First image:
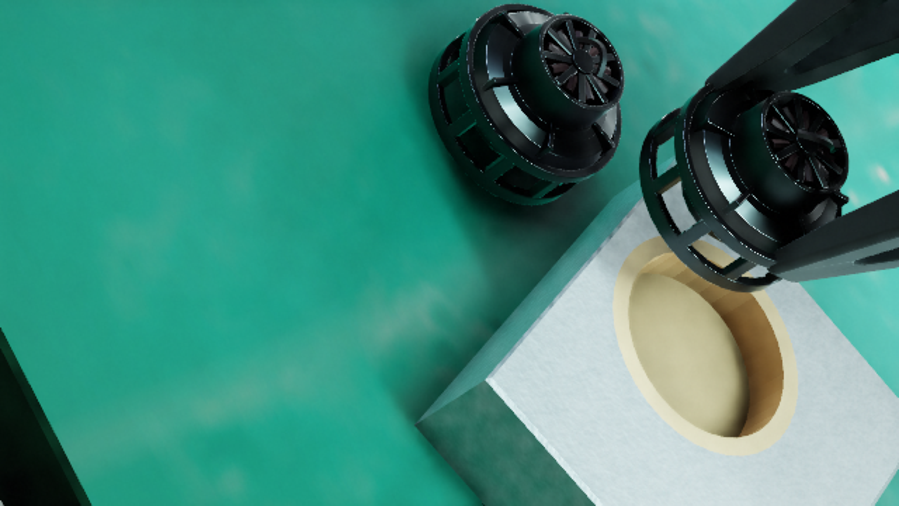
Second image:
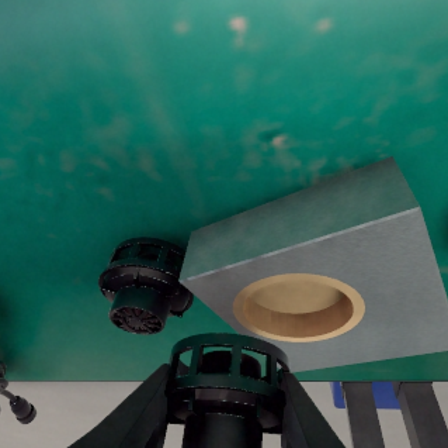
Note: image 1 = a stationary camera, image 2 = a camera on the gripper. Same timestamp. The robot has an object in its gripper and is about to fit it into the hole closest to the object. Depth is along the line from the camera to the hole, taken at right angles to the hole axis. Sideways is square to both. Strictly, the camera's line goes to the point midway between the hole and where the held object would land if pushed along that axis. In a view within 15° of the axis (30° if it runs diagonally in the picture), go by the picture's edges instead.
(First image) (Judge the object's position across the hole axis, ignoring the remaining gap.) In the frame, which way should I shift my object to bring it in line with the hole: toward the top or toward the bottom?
bottom
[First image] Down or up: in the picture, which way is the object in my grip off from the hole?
up
